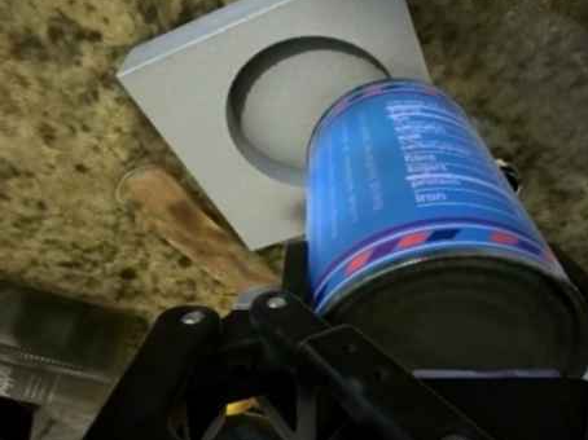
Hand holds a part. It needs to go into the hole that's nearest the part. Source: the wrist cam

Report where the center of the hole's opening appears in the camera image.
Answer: [314, 120]
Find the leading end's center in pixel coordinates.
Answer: [391, 160]
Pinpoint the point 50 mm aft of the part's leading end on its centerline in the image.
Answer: [409, 226]
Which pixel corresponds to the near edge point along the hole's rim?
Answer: [301, 36]
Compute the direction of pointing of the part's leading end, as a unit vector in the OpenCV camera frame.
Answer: [-0.03, -0.54, 0.84]
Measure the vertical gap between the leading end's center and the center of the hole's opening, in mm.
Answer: 19.3 mm
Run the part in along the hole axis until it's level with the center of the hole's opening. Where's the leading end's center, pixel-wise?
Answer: [387, 135]
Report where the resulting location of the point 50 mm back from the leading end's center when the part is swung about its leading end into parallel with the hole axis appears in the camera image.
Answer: [407, 241]
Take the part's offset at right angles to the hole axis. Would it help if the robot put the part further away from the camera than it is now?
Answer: No
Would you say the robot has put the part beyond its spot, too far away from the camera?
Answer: Yes
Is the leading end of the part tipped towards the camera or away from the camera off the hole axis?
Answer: away
